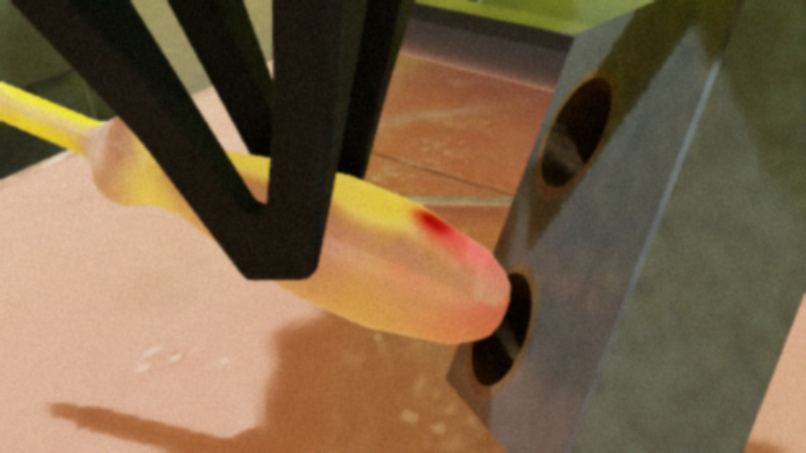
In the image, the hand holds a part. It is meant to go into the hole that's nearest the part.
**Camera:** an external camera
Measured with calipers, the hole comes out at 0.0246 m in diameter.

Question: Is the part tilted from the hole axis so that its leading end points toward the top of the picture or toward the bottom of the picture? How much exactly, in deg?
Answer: Down, 4°

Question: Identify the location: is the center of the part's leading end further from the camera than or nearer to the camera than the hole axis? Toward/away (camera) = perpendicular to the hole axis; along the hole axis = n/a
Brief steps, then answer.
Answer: Leading end at (505, 312), hole at (499, 328)
Gap along the axis ≈ 1.0 mm
Pushed straight in, it lands at (509, 313)
Its miss has a component of 5.0 px nearer to the camera
Scale that way ≈ 2.06 px/mm
Offset = 5.0 / 2.06 = 2.4 mm
Answer: Nearer

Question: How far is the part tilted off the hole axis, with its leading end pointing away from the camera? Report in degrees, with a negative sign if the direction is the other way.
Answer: -17
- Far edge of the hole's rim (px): (478, 320)
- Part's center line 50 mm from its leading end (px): (285, 220)
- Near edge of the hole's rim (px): (525, 338)
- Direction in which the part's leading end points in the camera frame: [0.92, 0.38, -0.06]
